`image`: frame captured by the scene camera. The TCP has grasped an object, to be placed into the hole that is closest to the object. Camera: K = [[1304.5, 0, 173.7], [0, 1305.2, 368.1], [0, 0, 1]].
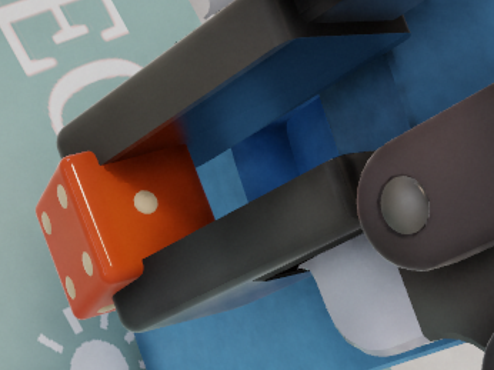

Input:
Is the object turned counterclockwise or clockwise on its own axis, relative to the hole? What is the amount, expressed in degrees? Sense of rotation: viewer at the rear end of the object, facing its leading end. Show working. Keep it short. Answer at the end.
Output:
Across its leading end, its midline runs from (163, 153) to (209, 270)
Matched to the hole, that would run from (166, 150) to (207, 272)
So it's rolled about 6° counterclockwise
=> Counterclockwise, 6°

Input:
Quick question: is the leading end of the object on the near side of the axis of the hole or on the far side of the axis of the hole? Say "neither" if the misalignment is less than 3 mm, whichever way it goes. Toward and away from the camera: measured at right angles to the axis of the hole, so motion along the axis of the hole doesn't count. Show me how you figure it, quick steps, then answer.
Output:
Leading end at (186, 211), hole at (292, 184)
Gap along the axis ≈ 15.7 mm
Pushed straight in, it lands at (293, 187)
Its miss has a component of 0.1 px to the near side
Scale that way ≈ 4.76 px/mm
Offset = 0.1 / 4.76 = 0.0 mm
=> neither

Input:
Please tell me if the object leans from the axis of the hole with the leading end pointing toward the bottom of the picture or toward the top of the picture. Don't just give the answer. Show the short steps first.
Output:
Leading end at (186, 211)
10 mm back along its center line: (109, 231)
If it were straight, that would be at (113, 228)
The difference has a component of 2.7 px toward the bottom of the picture
At about 8.8 px/mm, that's 2.7 / 8.8 = 0.3 mm
Its rear end leans asin(0.3 / 10) = 2° that way, so its leading end points toward the top of the picture
=> Up

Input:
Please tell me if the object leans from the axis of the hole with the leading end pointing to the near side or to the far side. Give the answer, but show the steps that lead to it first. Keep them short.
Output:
If it were straight, the object would be seen about 59° from end-on
It's seen about 66° from end-on
Its rear end leans 66 - 59 = 7° to the far side, so its leading end points to the near side
=> Near side

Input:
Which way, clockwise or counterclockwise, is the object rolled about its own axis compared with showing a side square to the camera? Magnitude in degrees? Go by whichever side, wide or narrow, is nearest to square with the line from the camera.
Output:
Counterclockwise, 16°

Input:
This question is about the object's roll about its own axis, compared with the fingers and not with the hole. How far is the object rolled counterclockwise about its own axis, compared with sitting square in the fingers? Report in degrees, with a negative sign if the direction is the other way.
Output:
5

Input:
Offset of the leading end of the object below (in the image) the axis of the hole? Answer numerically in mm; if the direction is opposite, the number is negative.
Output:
0.4
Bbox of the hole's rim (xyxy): [225, 70, 368, 285]
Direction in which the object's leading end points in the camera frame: [0.89, -0.28, 0.37]
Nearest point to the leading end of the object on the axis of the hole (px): (185, 208)
